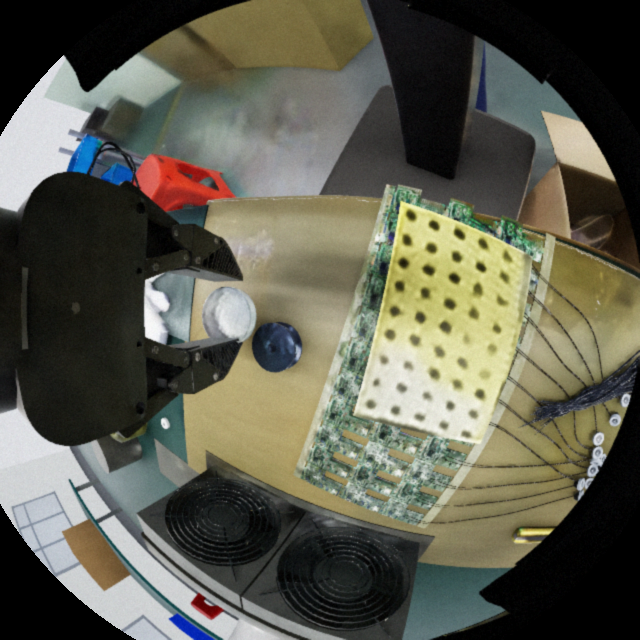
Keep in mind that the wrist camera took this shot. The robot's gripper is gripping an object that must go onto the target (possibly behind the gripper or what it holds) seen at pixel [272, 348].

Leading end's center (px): [230, 316]
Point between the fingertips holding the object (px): [230, 316]
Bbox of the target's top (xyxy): [251, 323, 294, 372]
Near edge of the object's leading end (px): [256, 311]
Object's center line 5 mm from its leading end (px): [227, 316]
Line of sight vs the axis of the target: 33°
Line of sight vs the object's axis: 31°
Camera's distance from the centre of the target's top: 20.6 cm
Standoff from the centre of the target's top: 16.7 mm
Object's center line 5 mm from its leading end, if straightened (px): [226, 316]
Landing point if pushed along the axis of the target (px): [243, 315]
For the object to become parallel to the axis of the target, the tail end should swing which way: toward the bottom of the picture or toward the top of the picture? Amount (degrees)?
Up, 2°
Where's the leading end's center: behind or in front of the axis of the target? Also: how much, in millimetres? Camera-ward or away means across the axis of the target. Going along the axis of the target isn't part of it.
Behind, 24.4 mm
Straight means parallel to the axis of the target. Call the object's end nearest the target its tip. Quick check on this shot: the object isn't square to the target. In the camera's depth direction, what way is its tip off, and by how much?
Away from the camera, 10°
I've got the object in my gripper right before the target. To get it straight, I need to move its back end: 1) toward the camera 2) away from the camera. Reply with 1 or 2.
2
